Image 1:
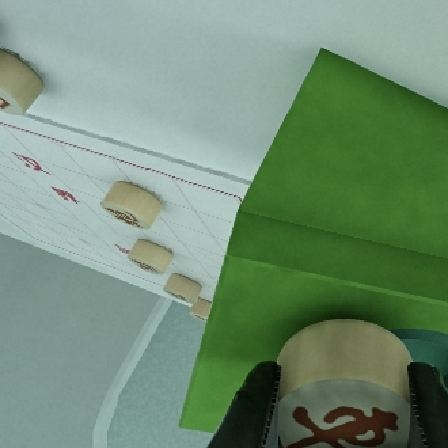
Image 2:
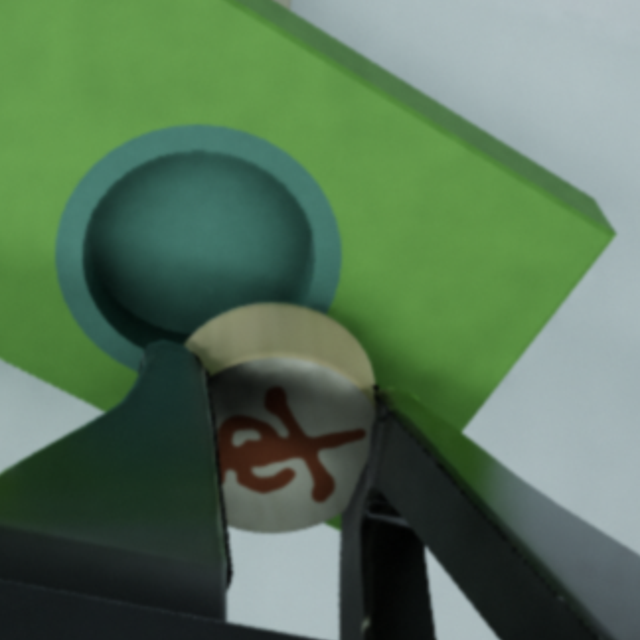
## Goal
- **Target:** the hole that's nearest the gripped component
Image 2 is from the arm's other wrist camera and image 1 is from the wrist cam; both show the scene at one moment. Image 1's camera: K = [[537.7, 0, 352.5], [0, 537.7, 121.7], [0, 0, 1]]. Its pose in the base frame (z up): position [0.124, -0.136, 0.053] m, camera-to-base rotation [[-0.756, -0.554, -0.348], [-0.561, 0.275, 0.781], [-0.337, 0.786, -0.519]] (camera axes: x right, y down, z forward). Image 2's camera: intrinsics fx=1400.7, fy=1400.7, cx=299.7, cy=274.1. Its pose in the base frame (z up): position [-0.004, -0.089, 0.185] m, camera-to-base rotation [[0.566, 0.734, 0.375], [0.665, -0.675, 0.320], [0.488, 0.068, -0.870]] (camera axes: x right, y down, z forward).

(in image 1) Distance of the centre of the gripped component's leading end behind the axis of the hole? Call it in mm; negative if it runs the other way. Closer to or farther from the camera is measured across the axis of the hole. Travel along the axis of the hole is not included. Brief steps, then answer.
Image 1: leading end at (344, 365), hole at (402, 383)
Image 2: leading end at (270, 387), hole at (199, 260)
Let g be the gap along the axis, d the offset away from image 1's camera, and s the offset to the right in image 1
s ≈ -10.9 mm
In image 1 it looks -3.7 mm out along the axis: 0.84 g + 0.54 d + 0.03 s = -3.7
In image 2 it looks 14.9 mm out along the axis: 0.41 g - 0.9 d - 0.12 s = 14.9
Solving: g = 4.4 mm, d = -13.1 mm
Final answer: -13.1
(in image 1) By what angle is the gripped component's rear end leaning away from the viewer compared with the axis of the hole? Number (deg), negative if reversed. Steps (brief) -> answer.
If it were straight, the gripped component would be seen about 55° from end-on
It's seen about 51° from end-on
Its rear end leans 55 - 51 = 4° toward the viewer, so its leading end points away from the viewer
Final answer: -4
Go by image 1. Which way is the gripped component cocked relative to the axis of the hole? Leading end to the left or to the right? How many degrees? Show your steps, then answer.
Leading end at (344, 365)
10 mm back along its center line: (343, 417)
If it were straight, that would be at (345, 420)
The difference has a component of 1.3 px to the left
At about 6.02 px/mm, that's 1.3 / 6.02 = 0.2 mm
Its rear end leans asin(0.2 / 10) = 1° that way, so its leading end points to the right
Final answer: Right, 1°
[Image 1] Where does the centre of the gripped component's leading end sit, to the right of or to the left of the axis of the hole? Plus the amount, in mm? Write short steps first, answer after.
Leading end at (344, 365), hole at (402, 383)
Gap along the axis ≈ 4.4 mm
Pushed straight in, it lands at (344, 344)
Its miss has a component of 55.6 px to the left
Scale that way ≈ 5.12 px/mm
Offset = 55.6 / 5.12 = 10.9 mm
Final answer: Left, 10.9 mm
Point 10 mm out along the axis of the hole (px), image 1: (408, 433)
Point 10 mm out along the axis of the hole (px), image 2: (198, 297)
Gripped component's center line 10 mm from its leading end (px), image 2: (273, 437)
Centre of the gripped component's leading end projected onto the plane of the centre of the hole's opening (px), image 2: (269, 369)
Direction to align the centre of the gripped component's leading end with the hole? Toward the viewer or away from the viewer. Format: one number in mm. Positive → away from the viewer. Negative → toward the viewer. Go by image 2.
-14.9
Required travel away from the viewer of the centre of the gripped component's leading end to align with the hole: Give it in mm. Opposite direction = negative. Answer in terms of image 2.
-14.9
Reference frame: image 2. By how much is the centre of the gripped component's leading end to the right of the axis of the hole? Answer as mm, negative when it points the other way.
8.1
